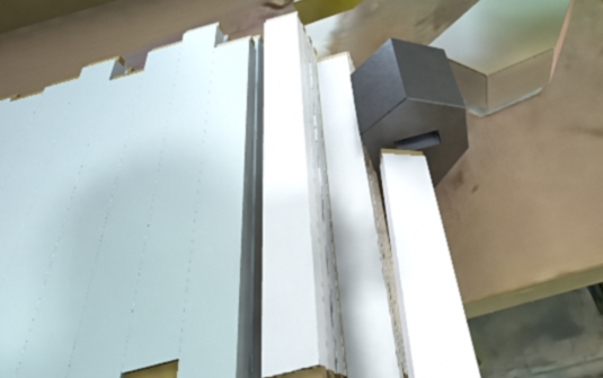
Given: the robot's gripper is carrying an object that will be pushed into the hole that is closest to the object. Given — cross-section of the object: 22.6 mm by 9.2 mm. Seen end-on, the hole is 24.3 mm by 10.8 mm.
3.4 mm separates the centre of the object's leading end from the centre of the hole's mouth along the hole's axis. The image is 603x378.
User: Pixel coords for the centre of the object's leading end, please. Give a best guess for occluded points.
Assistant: [401, 153]
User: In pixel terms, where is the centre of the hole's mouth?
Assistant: [417, 142]
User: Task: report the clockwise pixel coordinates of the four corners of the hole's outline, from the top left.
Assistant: [393, 141], [438, 129], [440, 143], [397, 154]
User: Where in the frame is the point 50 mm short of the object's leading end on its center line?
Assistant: [414, 224]
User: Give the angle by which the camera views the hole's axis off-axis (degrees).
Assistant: 48°
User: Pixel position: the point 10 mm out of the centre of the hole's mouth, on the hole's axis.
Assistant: [421, 156]
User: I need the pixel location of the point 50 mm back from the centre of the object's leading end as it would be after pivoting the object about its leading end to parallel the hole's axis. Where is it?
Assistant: [419, 233]
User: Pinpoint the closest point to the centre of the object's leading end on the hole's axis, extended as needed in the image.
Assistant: [418, 147]
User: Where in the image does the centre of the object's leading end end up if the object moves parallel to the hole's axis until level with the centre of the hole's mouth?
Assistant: [399, 148]
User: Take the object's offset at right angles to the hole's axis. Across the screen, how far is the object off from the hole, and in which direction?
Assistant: 9.9 mm to the left
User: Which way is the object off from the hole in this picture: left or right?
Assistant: left
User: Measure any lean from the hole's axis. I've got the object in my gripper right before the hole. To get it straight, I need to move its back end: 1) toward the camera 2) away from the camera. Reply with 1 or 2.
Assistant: 2
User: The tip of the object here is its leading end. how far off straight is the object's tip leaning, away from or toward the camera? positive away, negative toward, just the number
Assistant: +9°
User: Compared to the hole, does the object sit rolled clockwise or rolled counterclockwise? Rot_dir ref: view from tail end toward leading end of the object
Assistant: clockwise
